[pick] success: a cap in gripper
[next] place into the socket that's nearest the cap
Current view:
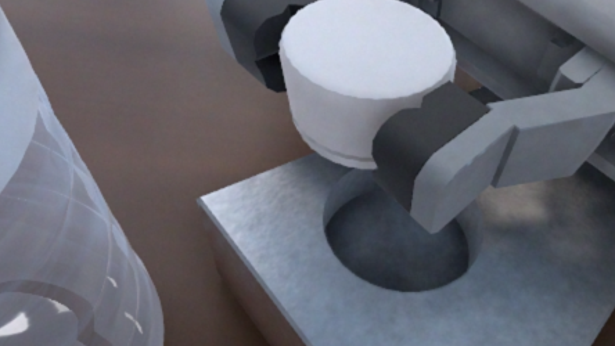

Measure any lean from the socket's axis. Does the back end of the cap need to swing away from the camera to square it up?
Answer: Yes
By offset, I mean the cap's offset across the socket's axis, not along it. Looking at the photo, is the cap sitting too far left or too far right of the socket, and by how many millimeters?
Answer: Too far left, 11.9 mm
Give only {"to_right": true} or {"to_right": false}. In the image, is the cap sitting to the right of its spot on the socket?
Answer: {"to_right": false}
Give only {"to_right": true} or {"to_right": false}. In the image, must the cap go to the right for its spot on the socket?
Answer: {"to_right": true}
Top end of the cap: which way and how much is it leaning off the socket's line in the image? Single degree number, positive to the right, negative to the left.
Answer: -5.8°
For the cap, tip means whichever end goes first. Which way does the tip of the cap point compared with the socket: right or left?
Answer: Right
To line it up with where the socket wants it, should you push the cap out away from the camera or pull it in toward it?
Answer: Pull in
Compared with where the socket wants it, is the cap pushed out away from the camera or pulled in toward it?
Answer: Pushed out
